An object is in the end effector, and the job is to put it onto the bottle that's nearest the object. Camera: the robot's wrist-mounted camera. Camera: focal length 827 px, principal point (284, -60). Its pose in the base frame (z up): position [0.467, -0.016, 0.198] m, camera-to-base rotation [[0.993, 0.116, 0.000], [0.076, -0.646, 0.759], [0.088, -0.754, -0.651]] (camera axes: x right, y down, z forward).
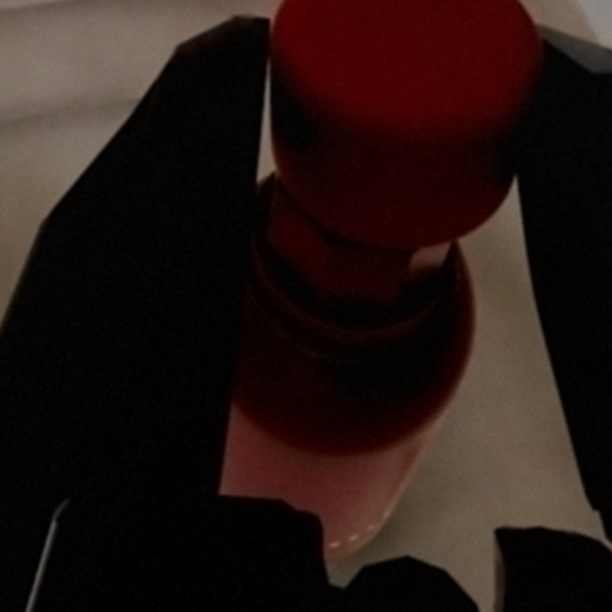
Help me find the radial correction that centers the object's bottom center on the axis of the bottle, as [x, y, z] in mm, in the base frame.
[-2.0, -1.5, 0.0]

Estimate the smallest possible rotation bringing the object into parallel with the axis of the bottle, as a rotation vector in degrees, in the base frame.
[0, 5, 0]

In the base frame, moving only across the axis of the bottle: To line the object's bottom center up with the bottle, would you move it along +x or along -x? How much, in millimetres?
-x, 2.0 mm

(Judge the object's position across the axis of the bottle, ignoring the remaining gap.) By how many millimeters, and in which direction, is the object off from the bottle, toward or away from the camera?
1.9 mm away from the camera

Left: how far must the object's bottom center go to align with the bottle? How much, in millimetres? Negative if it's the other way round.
1.6

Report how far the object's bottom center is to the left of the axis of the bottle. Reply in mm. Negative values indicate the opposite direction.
-1.6

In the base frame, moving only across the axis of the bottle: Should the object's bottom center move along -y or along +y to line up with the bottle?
-y

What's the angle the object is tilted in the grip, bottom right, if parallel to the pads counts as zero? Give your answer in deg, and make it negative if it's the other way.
-1

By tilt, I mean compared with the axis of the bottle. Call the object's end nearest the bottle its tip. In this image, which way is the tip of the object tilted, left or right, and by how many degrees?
Right, 5 degrees

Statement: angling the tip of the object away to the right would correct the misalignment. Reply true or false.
false

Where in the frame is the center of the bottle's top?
(372, 162)

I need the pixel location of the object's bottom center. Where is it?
(391, 138)

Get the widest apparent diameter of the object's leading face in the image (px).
247 px

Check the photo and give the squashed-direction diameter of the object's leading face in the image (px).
199 px

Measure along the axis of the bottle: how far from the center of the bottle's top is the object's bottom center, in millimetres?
3.4 mm

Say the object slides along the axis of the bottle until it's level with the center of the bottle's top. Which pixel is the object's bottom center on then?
(387, 154)

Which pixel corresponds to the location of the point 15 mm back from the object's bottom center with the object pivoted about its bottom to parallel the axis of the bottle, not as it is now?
(414, 60)

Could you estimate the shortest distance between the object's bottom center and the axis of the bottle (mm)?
2.5 mm
